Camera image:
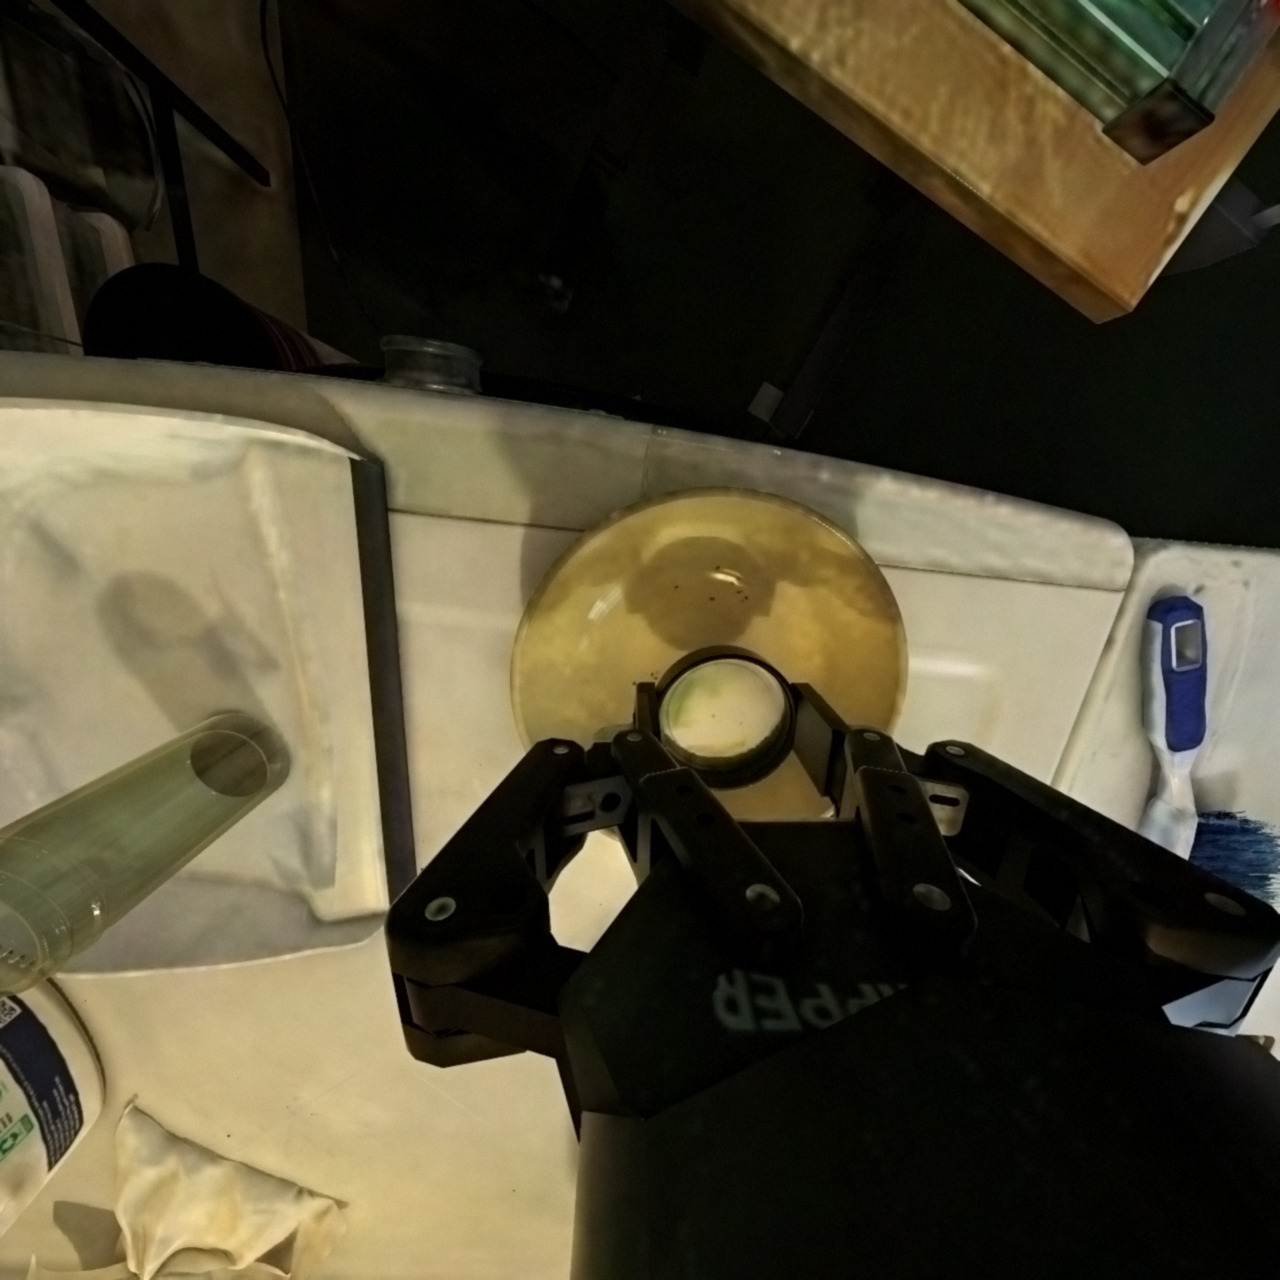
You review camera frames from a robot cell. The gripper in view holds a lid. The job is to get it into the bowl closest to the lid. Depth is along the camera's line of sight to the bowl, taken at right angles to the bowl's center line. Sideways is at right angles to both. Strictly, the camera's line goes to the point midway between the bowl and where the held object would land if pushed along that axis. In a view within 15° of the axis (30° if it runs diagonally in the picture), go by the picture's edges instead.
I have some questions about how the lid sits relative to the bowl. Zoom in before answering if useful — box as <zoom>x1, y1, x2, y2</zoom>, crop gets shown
<zoom>360, 300, 1030, 970</zoom>
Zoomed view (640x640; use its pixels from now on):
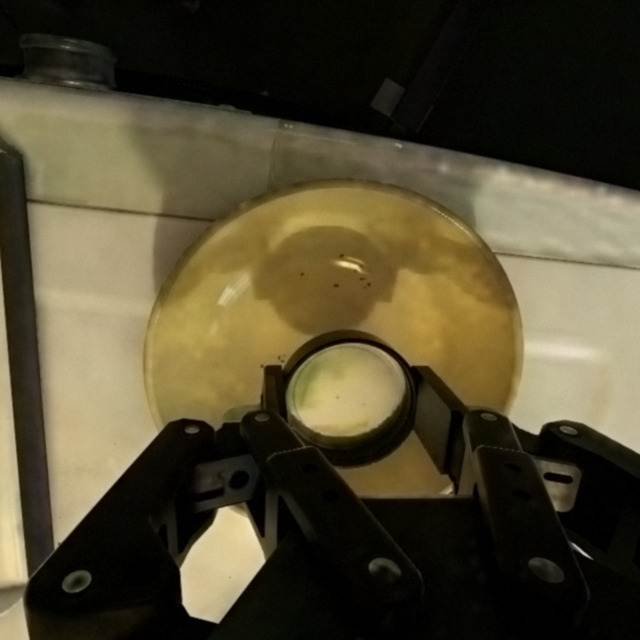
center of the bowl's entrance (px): [333, 376]
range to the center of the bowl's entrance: 17.5 cm
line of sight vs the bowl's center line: 24°
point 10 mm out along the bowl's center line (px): [337, 387]
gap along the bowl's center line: 2.3 mm
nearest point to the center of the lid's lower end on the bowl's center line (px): [334, 378]
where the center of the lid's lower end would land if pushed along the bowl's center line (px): [341, 389]
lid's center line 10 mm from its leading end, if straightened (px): [347, 403]
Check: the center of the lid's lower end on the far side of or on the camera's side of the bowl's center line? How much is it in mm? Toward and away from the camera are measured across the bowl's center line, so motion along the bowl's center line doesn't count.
far side, 6.4 mm
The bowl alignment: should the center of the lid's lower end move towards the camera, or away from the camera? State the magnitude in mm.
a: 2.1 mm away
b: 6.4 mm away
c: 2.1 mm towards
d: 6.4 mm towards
d
